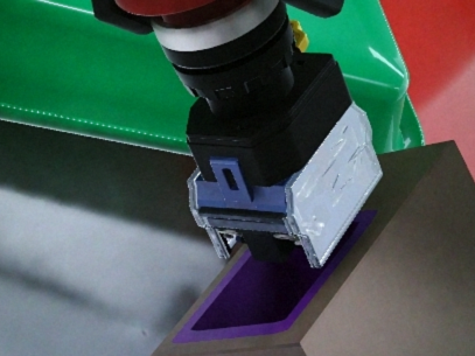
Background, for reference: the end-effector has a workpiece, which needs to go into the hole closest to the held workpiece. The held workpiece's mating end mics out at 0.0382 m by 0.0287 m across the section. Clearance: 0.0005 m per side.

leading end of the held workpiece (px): (301, 216)
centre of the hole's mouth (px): (276, 275)
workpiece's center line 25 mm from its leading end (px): (266, 131)
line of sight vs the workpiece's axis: 55°
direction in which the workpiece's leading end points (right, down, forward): [0.35, 0.75, 0.55]
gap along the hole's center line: 0.9 cm
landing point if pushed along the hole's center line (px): (319, 248)
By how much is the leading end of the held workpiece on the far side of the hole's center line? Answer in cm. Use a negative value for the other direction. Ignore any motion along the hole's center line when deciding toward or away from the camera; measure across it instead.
0.1
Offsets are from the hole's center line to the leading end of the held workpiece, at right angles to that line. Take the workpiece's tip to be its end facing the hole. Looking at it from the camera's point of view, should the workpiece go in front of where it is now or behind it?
front
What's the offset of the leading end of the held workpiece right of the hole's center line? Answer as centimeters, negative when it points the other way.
1.2
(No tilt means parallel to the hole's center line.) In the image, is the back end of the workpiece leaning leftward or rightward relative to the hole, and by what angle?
Rightward, 5°
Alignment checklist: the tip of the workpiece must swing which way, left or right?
right
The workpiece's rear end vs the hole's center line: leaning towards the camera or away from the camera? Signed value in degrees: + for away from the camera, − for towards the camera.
-13
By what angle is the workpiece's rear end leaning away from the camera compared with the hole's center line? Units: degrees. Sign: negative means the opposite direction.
-13
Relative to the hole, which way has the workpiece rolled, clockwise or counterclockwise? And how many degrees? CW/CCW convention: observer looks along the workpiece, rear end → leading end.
2° clockwise
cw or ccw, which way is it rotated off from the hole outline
cw
